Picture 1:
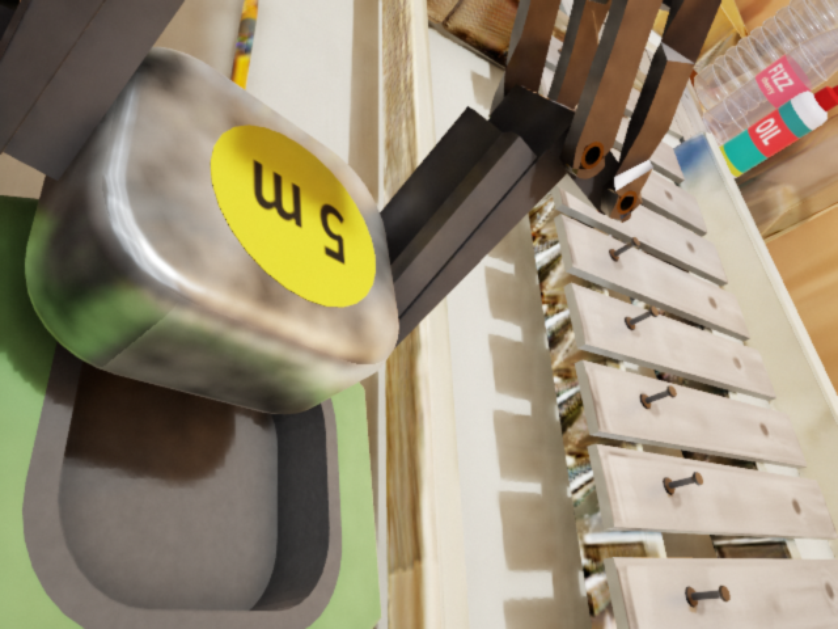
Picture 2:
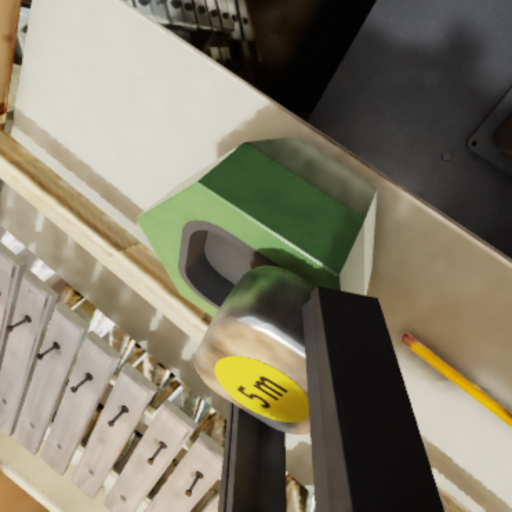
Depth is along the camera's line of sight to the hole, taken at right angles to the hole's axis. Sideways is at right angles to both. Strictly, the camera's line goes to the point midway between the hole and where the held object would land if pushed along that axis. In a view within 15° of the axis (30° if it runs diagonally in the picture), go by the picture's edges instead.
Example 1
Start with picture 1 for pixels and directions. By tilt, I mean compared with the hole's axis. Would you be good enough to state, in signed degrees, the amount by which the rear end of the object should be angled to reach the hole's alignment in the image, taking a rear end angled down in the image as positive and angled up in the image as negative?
+8°
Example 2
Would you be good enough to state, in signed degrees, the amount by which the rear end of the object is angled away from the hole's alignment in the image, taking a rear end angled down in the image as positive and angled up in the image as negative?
-8°
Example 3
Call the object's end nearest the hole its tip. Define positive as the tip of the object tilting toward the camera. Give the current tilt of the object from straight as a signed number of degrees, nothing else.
-7
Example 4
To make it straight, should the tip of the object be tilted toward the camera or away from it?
The tip should be tilted 7° toward the camera.
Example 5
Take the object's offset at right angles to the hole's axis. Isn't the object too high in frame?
Yes
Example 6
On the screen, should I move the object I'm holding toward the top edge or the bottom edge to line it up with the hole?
bottom
